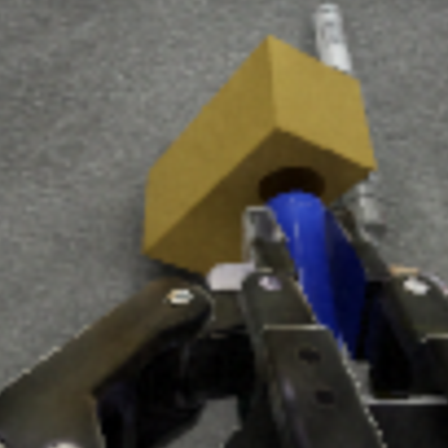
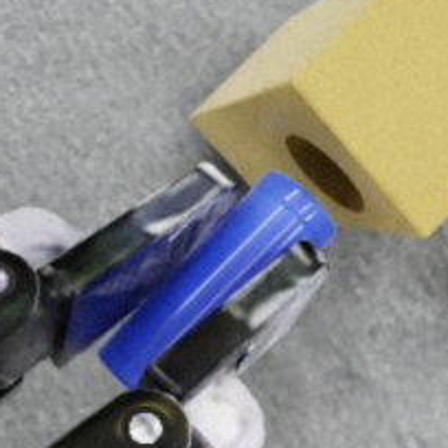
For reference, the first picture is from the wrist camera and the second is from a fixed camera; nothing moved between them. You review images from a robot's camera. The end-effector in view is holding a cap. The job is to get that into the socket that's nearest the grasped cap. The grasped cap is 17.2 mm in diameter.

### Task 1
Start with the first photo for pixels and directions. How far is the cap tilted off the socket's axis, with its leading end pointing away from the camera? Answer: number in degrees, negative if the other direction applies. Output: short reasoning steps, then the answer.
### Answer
If it were straight, the cap would be seen about 55° from end-on
It's seen about 54° from end-on
Its rear end leans 55 - 54 = 1° toward the camera, so its leading end points away from the camera
So: +1
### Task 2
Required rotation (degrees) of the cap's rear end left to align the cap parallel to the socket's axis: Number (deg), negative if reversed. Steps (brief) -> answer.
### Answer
Leading end at (292, 209)
20 mm back along its center line: (300, 270)
If it were straight, that would be at (298, 270)
The difference has a component of 1.1 px right
At about 3.85 px/mm, that's 1.1 / 3.85 = 0.3 mm
Its rear end leans asin(0.3 / 20) = 1° that way, so its leading end points left
So: +1
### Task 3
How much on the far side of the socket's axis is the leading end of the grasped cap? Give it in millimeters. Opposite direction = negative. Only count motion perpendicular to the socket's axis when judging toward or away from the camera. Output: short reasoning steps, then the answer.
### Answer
The first photo: leading end at (292, 209), socket at (291, 188)
The second photo: leading end at (303, 202), socket at (324, 174)
Let g be the gap along the axis, d the offset away from the first photo's camera, and s the offset to the right in the first photo
s ≈ -0.1 mm
In the first photo it looks 5.9 mm out along the axis: 0.8 g + 0.6 d = 5.9
In the second photo it looks 6.3 mm out along the axis: 0.96 g + 0.25 d - 0.12 s = 6.3
Solving: g = 6.1 mm, d = 1.7 mm
So: +1.7
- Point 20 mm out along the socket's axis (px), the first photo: (296, 247)
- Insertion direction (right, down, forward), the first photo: [0.03, -0.79, 0.62]
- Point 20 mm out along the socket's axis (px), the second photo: (247, 252)
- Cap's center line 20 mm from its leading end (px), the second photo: (227, 280)
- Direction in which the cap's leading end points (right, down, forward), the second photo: [0.68, -0.72, 0.13]
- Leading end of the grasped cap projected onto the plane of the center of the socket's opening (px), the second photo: (325, 179)
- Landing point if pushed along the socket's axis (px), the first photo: (291, 192)
